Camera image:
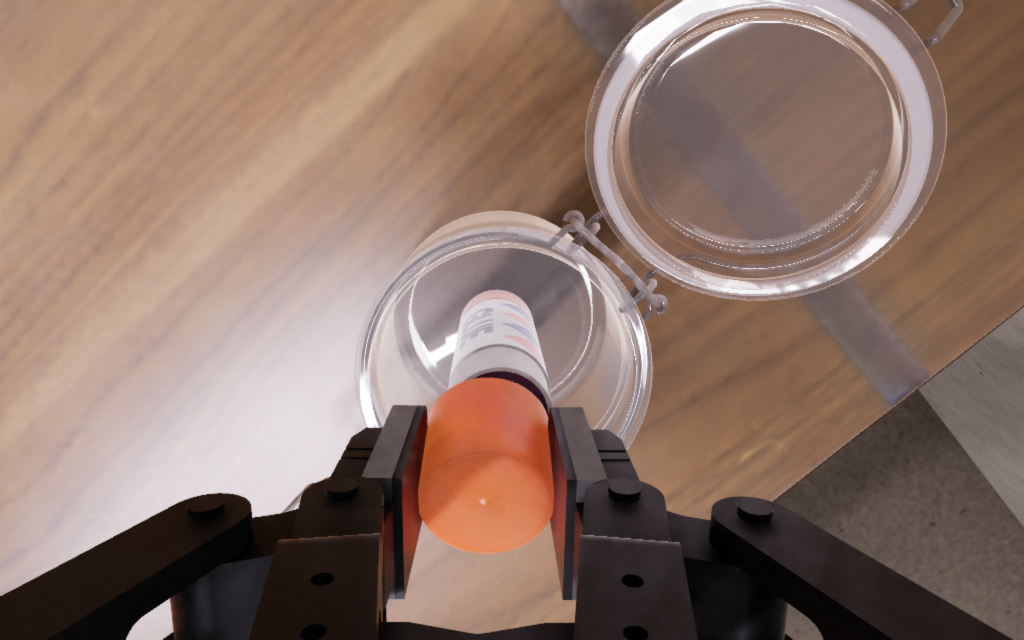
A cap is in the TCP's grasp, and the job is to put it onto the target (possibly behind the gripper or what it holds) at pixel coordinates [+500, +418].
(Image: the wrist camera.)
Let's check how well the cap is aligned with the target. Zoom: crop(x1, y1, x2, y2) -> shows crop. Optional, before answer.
crop(370, 320, 600, 550)
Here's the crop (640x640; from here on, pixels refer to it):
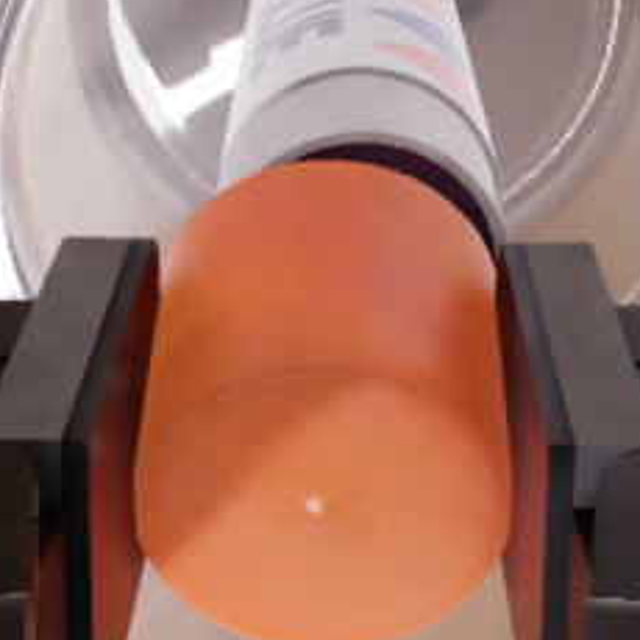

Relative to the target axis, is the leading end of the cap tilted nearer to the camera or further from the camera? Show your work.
If it were straight, the cap would be seen about 21° from end-on
It's seen about 36° from end-on
Its tail end leans 36 - 21 = 15° further from the camera, so its leading end points nearer to the camera
Answer: nearer

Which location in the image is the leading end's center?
[329, 303]

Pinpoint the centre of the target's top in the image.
[361, 275]

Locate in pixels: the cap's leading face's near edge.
[325, 158]

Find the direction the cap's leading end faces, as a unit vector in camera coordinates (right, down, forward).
[-0.01, -0.46, 0.89]

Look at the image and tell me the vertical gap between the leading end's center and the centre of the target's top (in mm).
7.7

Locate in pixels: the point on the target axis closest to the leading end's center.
[363, 309]

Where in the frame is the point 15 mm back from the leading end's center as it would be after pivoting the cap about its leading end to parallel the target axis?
[328, 378]

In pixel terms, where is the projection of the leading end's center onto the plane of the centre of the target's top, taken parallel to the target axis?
[329, 269]
